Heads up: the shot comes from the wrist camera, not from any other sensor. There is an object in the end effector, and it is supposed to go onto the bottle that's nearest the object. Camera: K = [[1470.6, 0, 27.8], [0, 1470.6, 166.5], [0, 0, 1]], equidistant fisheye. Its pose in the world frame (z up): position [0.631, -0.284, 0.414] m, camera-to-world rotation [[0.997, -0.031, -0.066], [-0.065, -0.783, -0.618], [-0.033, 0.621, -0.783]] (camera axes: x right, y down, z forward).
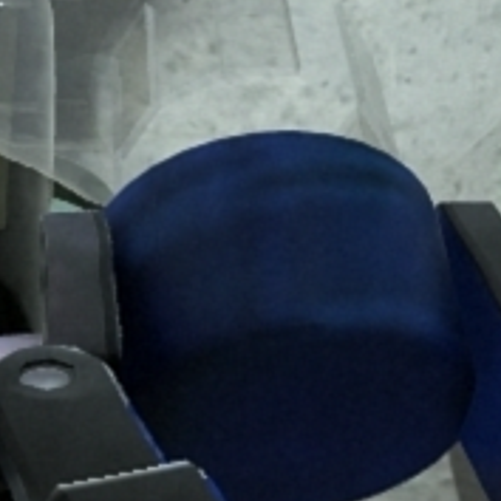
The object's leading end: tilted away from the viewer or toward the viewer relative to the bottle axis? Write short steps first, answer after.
Leading end at (262, 243)
20 mm back along its center line: (282, 386)
If it were straight, that would be at (277, 365)
The difference has a component of 24.0 px away from the viewer
At about 6.2 px/mm, that's 24.0 / 6.2 = 3.9 mm
Its back end leans asin(3.9 / 20) = 11° that way, so its leading end points toward the viewer
So: toward
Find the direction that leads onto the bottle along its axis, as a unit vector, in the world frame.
[0.00, 0.00, -1.00]
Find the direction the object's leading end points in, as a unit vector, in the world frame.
[-0.04, 0.19, -0.98]
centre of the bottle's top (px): (255, 185)
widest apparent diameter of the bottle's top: 287 px
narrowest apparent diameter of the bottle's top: 222 px
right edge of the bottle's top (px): (400, 165)
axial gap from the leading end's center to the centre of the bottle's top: 10.7 mm
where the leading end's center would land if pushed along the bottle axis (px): (254, 186)
